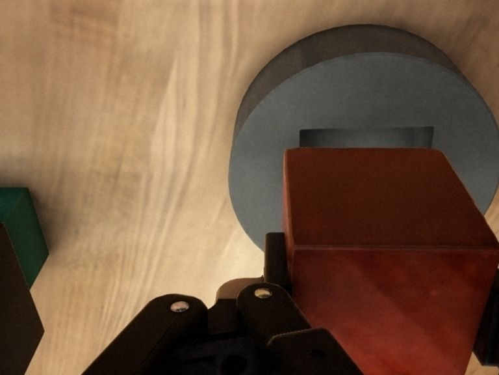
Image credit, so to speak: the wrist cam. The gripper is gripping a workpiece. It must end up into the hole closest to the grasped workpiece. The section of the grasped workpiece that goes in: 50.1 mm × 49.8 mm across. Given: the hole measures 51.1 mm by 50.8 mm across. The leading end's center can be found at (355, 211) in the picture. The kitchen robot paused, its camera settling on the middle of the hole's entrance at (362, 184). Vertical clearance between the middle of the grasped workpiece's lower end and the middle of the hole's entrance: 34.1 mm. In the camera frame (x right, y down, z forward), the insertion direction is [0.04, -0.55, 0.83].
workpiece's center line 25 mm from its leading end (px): (366, 259)
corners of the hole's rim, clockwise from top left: (299, 129), (435, 125), (417, 233), (299, 234)
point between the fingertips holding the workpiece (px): (361, 256)
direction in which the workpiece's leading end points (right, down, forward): [0.03, -0.53, 0.85]
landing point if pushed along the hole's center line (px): (343, 160)
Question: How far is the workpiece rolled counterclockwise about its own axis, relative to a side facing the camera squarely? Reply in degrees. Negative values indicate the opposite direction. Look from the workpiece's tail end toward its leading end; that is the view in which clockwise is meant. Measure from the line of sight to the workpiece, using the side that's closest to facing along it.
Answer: -16
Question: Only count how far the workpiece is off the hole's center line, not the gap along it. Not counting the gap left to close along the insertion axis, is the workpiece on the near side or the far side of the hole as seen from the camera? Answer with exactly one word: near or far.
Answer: near
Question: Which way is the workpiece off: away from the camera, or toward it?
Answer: toward
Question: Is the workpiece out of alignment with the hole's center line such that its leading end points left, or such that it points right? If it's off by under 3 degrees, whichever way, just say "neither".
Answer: neither
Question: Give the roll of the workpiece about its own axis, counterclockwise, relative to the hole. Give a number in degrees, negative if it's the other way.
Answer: -2
